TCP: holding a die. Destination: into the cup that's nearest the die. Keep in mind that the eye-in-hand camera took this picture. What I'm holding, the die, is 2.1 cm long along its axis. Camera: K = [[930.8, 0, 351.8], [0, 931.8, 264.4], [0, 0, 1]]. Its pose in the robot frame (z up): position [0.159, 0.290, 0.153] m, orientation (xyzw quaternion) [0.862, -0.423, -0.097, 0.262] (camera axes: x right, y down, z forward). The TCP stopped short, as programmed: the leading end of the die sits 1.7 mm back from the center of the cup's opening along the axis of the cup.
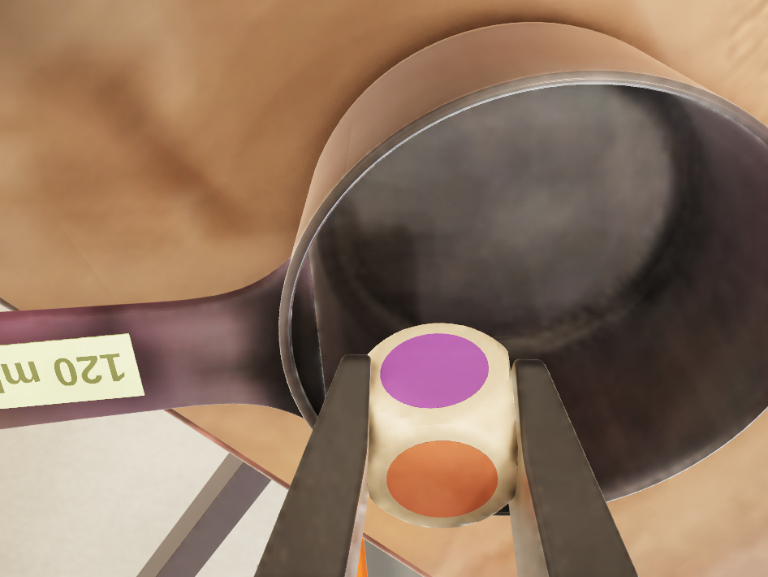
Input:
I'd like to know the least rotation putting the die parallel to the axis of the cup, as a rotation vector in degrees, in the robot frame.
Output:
[3, 6, 0]
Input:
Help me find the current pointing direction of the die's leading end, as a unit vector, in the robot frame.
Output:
[0.10, -0.05, -0.99]
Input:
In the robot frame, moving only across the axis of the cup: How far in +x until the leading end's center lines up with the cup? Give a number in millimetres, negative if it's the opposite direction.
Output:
16.2
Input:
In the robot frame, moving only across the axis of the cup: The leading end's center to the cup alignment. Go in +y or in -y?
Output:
-y
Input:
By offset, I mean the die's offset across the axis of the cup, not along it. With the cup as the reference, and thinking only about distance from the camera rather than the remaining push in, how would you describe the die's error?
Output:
Further from the camera than the target
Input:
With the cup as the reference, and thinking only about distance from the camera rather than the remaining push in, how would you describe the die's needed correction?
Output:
Closer to the camera
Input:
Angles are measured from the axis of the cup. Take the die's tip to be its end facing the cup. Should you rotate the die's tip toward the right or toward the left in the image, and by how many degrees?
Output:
Toward the left, 6°
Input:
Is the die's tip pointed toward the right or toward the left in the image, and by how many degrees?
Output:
Toward the right, 6°
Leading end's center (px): [438, 374]
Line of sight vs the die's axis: 42 degrees
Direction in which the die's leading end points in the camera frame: [0.05, -0.58, 0.82]
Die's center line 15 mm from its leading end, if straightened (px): [452, 442]
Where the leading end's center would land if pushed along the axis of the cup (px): [436, 367]
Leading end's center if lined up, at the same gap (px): [557, 335]
